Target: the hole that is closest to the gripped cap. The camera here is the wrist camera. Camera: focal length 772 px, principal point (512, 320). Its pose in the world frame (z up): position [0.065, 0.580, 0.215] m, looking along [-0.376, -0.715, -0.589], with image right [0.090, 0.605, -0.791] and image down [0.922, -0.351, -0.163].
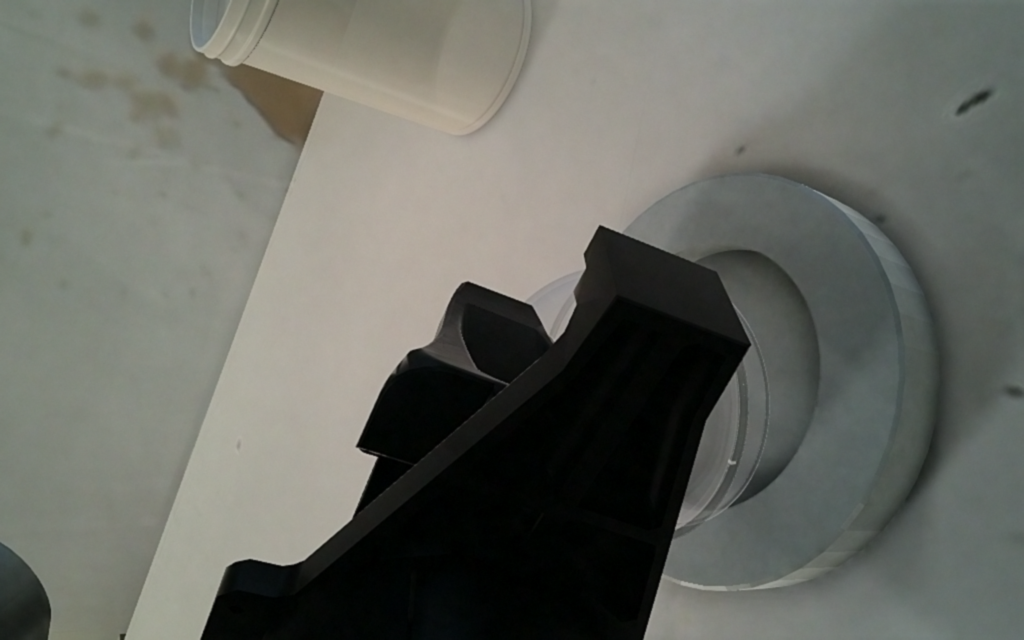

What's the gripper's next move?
Tilt the gripped cap's rear end 6 degrees up in the image, pivoting on its leading end. Shift the gripped cap 10 mm up in the image and 7 mm toward the camera. Then push it straight in.

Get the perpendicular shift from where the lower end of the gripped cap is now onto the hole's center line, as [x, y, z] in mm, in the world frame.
[-5.9, 10.5, 0.0]

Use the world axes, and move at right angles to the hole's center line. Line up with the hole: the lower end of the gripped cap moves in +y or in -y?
+y

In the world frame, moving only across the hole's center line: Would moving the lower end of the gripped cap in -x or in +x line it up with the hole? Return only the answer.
-x

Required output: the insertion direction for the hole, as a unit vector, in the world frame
[0.00, 0.00, -1.00]

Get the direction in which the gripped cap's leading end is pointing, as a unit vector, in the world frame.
[-0.11, 0.04, -0.99]

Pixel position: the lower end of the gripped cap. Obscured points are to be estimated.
(662, 398)

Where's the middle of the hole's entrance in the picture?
(696, 373)

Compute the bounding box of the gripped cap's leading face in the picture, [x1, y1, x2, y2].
[579, 274, 770, 526]

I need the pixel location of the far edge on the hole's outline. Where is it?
(605, 359)

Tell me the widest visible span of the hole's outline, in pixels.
270 px

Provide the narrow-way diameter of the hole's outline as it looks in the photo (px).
214 px

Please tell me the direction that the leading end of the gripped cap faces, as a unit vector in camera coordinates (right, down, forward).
[0.80, 0.05, 0.60]

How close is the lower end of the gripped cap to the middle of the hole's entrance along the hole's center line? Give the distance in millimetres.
6 mm

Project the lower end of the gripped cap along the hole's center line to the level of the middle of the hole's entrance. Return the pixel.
(675, 400)
